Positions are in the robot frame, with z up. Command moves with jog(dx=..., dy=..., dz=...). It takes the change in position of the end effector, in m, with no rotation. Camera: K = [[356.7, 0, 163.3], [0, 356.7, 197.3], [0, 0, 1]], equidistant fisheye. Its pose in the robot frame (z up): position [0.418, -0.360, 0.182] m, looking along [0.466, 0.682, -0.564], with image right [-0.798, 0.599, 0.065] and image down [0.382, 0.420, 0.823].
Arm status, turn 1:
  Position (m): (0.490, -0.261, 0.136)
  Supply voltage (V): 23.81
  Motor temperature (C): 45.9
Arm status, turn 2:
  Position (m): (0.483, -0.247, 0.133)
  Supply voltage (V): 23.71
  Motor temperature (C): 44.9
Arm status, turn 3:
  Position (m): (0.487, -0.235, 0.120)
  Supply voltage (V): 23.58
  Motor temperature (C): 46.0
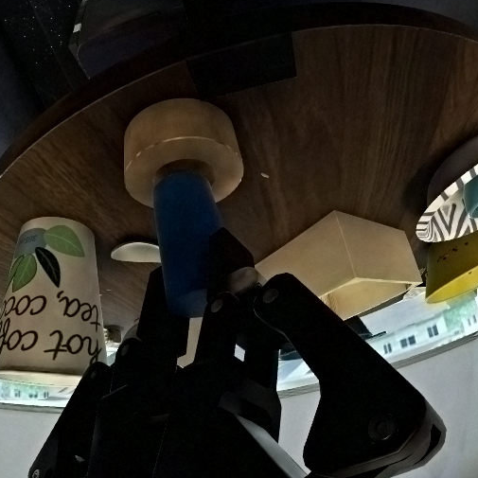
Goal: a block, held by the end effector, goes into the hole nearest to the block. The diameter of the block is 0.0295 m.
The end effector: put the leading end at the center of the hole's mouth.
jog(dx=-0.002, dy=0.001, dz=-0.008)

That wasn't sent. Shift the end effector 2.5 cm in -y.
jog(dx=0.000, dy=-0.025, dz=0.000)
